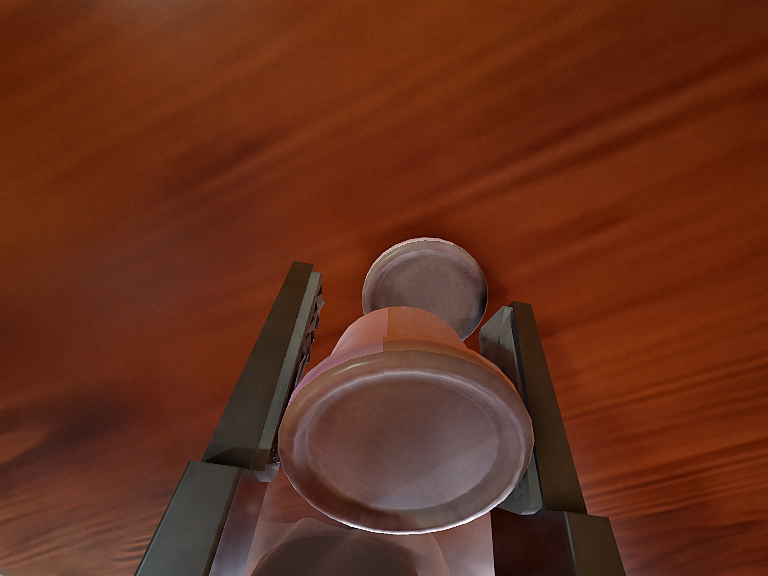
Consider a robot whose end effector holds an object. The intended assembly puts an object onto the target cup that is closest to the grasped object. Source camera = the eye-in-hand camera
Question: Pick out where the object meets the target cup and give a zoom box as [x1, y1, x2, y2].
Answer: [220, 170, 620, 570]
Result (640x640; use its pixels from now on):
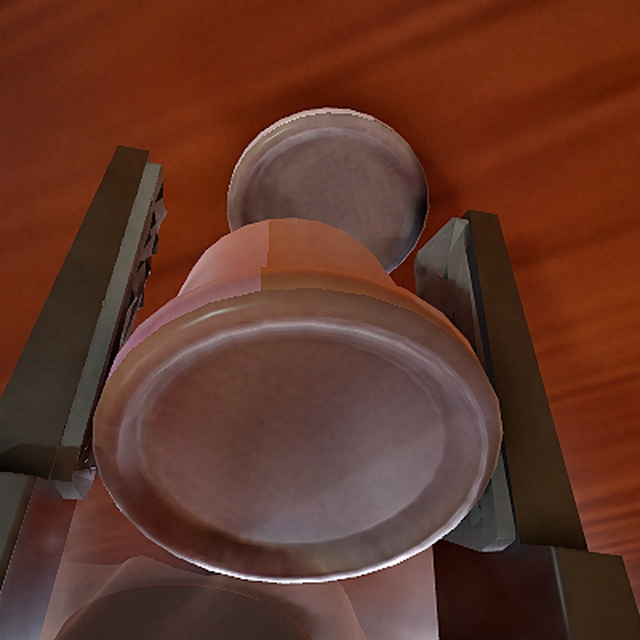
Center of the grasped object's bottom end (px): (286, 306)
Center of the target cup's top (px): (327, 213)
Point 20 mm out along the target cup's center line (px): (339, 267)
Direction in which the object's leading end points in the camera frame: [0.01, -0.40, 0.92]
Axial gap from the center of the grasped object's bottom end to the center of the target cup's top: 30.2 mm
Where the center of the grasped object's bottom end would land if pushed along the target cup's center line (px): (283, 213)
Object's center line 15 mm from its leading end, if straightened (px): (289, 383)
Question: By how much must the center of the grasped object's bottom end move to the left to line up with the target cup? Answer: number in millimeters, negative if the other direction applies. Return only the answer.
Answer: -9.0
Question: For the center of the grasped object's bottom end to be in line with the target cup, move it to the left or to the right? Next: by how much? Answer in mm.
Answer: 9.0 mm right
